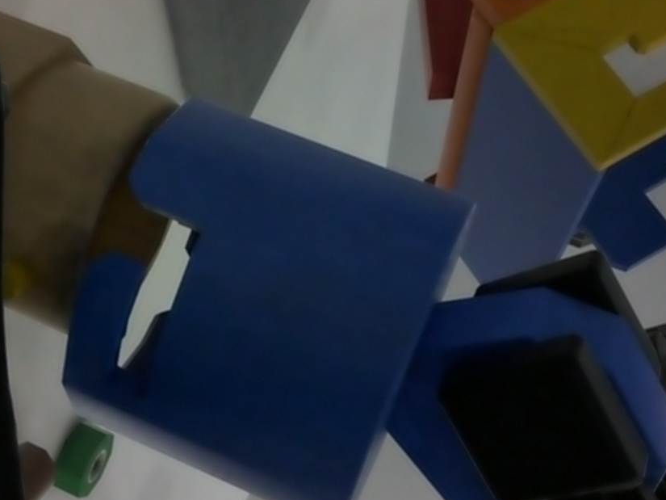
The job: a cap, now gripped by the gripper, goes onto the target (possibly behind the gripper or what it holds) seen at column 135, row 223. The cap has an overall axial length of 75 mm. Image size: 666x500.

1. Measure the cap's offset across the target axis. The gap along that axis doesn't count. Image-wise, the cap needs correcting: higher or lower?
Higher
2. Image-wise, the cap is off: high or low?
Low
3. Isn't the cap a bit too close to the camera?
Yes
